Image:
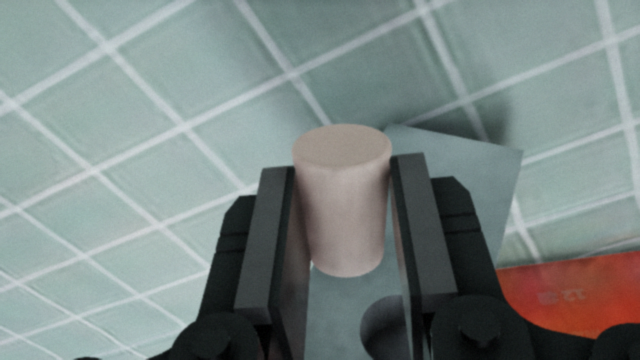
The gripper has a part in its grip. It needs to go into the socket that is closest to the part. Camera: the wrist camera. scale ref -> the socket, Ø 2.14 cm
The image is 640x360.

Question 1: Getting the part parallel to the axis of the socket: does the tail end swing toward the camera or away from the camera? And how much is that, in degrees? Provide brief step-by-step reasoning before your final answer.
If it were straight, the part would be seen about 37° from end-on
It's seen about 51° from end-on
Its tail end leans 51 - 37 = 14° away from the camera, so its leading end points toward the camera
Answer: 14° toward

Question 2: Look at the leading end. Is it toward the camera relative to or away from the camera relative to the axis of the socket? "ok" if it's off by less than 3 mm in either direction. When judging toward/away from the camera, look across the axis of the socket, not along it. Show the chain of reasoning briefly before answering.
Leading end at [346, 254], socket at [401, 330]
Gap along the axis ≈ 31.5 mm
Pushed straight in, it lands at [351, 327]
Its miss has a component of 1.9 px away from the camera
Scale that way ≈ 3.52 px/mm
Offset = 1.9 / 3.52 = 0.5 mm
Answer: ok

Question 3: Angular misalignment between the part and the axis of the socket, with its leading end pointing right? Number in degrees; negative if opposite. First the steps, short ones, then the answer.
Leading end at [346, 254]
20 mm back along its center line: [342, 175]
If it were straight, that would be at [342, 191]
The difference has a component of 0.5 px left
At about 5.12 px/mm, that's 0.5 / 5.12 = 0.1 mm
Its tail end leans asin(0.1 / 20) = 0° that way
Answer: 0

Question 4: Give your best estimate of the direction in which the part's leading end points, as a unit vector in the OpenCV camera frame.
[0.06, 0.86, 0.51]
